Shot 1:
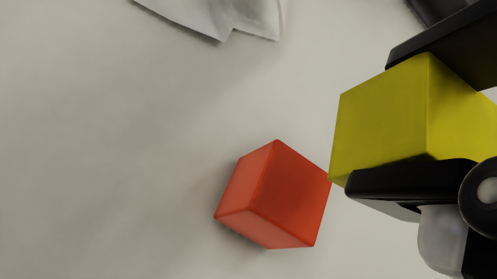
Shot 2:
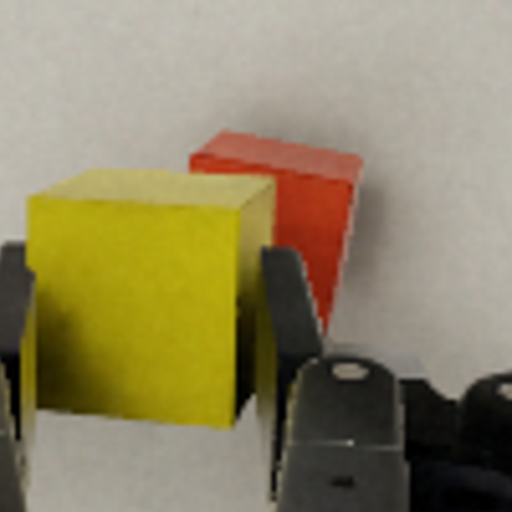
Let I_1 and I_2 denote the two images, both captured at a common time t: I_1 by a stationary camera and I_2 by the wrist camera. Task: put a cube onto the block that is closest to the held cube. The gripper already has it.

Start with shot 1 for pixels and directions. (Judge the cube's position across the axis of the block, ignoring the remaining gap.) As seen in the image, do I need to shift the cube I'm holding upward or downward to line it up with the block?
downward
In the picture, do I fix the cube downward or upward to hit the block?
Fix it downward in the picture.
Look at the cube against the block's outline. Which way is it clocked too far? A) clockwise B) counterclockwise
B
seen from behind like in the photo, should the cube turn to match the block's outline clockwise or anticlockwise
clockwise
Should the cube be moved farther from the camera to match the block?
No
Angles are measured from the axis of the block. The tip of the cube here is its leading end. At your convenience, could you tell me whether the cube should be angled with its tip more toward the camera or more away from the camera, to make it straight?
Away
